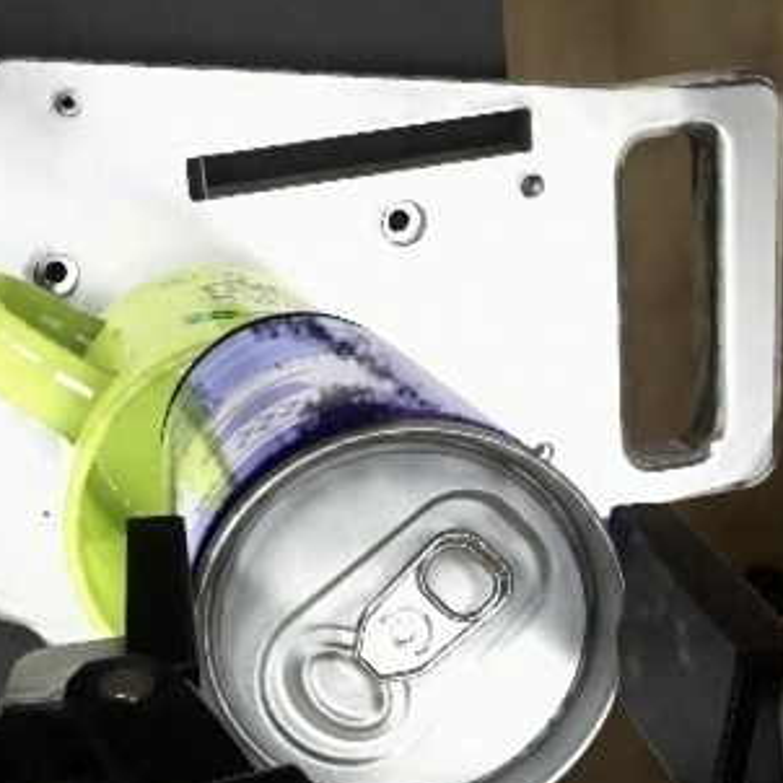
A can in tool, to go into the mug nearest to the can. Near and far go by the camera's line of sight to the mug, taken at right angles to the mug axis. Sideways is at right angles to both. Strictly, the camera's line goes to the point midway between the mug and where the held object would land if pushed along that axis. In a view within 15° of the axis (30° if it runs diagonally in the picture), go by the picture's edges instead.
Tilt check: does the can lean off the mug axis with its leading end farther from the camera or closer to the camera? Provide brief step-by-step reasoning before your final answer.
Leading end at [297, 448]
50 mm back along its center line: [337, 518]
If it were straight, that would be at [354, 539]
The difference has a component of 26.5 px closer to the camera
At about 5.95 px/mm, that's 26.5 / 5.95 = 4.5 mm
Its tail end leans asin(4.5 / 50) = 5° that way, so its leading end points farther from the camera
So: farther
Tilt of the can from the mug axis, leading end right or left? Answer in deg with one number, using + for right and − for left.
1
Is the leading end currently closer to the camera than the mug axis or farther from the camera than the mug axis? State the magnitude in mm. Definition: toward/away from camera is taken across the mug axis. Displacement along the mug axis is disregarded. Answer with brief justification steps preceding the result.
Leading end at [297, 448], mug at [263, 529]
Gap along the axis ≈ 27.5 mm
Pushed straight in, it lands at [273, 410]
Its miss has a component of 100.4 px closer to the camera
Scale that way ≈ 4.45 px/mm
Offset = 100.4 / 4.45 = 22.6 mm
So: 22.6 mm closer
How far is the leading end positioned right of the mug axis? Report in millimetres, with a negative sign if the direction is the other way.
13.5
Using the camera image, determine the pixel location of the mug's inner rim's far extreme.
[343, 676]
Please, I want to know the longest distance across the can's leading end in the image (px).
276
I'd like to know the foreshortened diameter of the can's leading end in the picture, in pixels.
264
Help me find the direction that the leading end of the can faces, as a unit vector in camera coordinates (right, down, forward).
[-0.02, -0.26, 0.97]
